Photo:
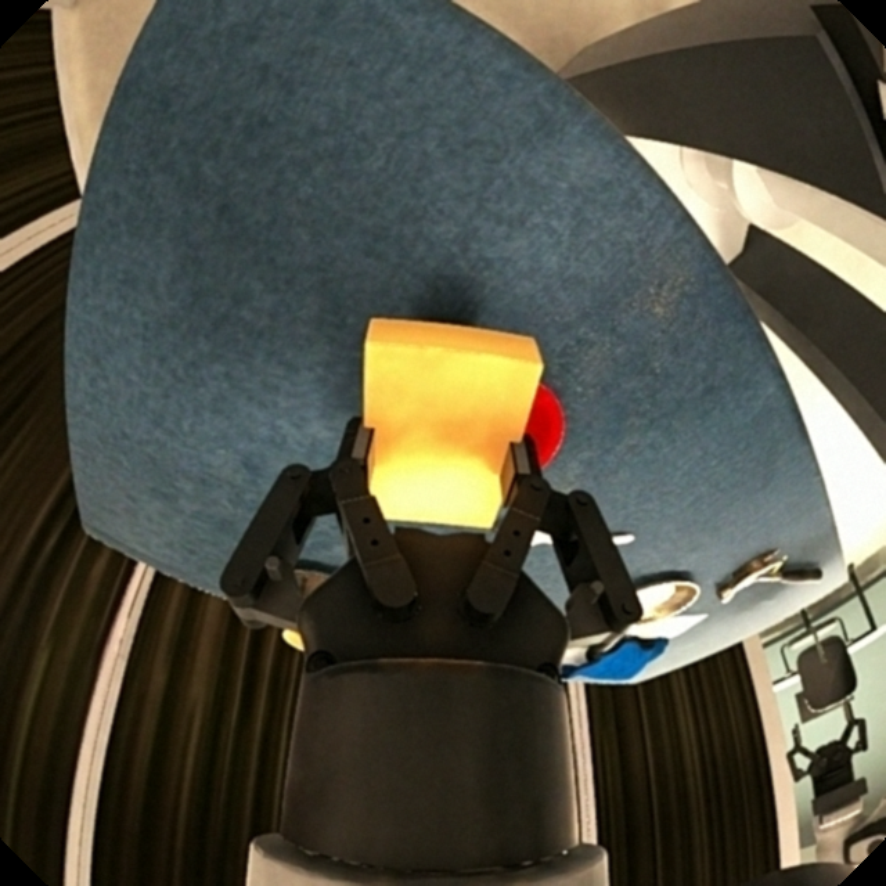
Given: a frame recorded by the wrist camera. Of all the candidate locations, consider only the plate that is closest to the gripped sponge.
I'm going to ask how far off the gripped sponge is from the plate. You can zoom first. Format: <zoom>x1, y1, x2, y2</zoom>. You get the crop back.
<zoom>270, 220, 670, 620</zoom>
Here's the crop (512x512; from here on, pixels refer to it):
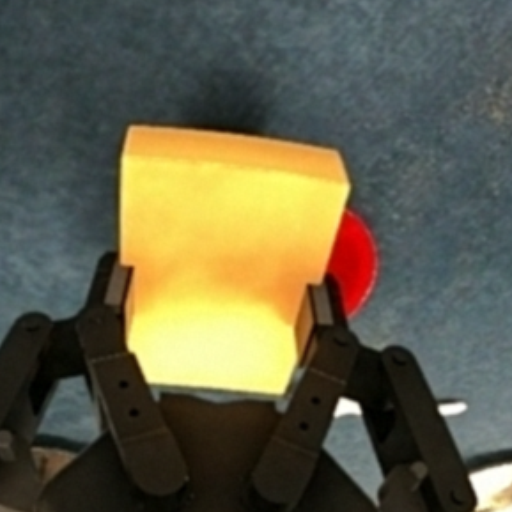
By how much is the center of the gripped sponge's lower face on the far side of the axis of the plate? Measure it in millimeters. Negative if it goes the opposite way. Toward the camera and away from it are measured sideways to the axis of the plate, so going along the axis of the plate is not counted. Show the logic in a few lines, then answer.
Leading end at (219, 257), plate at (270, 277)
Gap along the axis ≈ 21.7 mm
Pushed straight on, it lands at (220, 222)
Its miss has a component of 56.9 px closer to the camera
Scale that way ≈ 1.77 px/mm
Offset = 56.9 / 1.77 = 32.1 mm
Answer: -32.1
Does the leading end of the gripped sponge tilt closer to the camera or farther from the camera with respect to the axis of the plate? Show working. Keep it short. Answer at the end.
If it were straight, the gripped sponge would be seen about 41° from end-on
It's seen about 38° from end-on
Its tail end leans 41 - 38 = 3° closer to the camera, so its leading end points farther from the camera
Answer: farther
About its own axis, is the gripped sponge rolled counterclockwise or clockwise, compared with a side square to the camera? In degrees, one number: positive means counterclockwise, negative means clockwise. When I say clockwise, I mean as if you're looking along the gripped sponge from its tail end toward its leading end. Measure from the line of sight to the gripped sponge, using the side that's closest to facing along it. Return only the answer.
-5
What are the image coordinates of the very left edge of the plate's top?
(162, 281)
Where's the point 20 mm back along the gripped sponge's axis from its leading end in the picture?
(218, 291)
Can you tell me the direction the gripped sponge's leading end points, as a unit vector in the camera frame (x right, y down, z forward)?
[0.02, -0.65, 0.76]
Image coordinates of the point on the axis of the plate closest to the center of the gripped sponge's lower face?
(273, 313)
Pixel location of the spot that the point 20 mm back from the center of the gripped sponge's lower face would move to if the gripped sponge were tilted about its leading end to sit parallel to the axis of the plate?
(218, 294)
